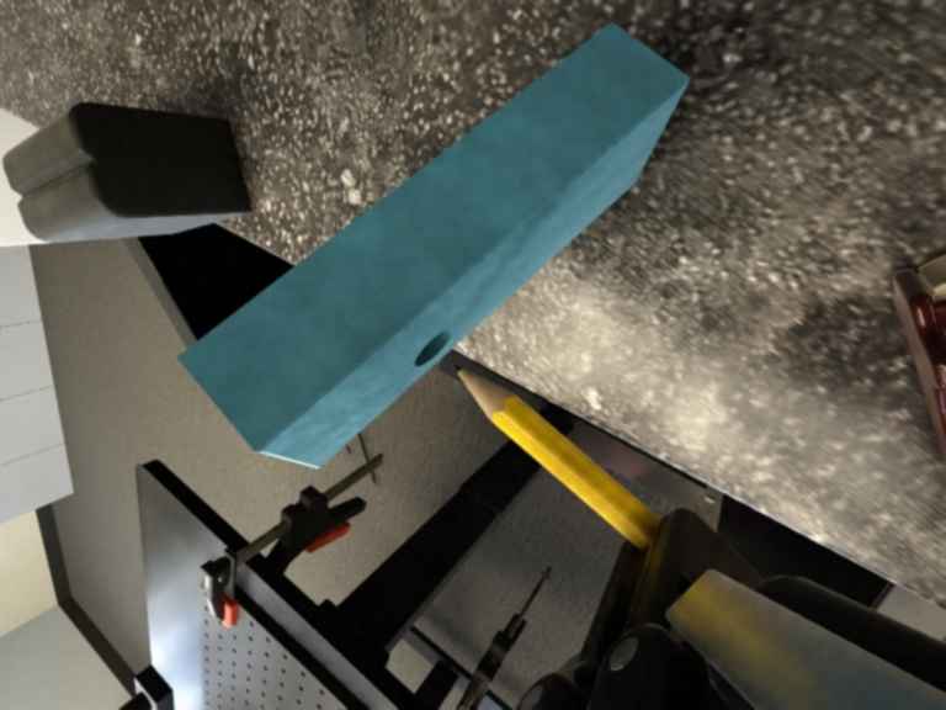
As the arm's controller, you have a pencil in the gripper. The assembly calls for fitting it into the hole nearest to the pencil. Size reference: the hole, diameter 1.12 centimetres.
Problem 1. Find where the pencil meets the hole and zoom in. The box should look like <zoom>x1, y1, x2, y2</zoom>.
<zoom>360, 300, 560, 500</zoom>
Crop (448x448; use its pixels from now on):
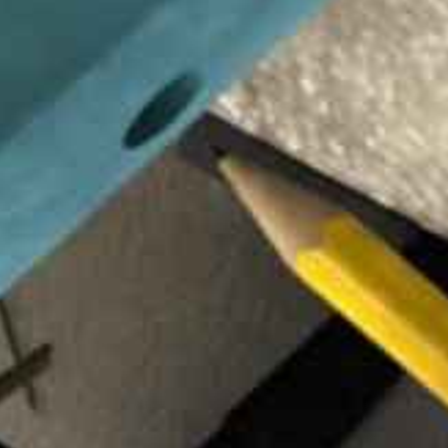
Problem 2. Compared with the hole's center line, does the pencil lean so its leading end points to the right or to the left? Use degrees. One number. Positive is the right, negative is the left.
-4.5
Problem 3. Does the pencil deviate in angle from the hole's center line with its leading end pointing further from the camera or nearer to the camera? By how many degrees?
7.2° nearer
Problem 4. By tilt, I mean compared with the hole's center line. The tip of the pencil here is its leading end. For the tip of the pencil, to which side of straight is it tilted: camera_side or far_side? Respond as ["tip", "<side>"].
["tip", "camera_side"]
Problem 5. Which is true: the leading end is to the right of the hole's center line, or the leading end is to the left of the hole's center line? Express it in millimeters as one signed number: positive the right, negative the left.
+0.3
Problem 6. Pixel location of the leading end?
(206, 143)
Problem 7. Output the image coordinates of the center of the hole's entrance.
(166, 107)
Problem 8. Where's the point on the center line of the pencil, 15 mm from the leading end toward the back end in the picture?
(324, 244)
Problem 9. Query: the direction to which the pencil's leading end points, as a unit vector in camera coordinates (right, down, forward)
[-0.76, -0.65, 0.08]
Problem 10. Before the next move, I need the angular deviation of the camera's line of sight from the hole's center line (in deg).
74.3
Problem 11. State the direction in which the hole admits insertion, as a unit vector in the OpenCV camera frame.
[-0.70, -0.69, 0.20]
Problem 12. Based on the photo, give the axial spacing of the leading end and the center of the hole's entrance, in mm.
4.7
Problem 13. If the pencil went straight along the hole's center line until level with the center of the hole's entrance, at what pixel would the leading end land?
(174, 110)
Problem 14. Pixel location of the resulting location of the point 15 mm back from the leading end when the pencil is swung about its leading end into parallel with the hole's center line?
(316, 253)
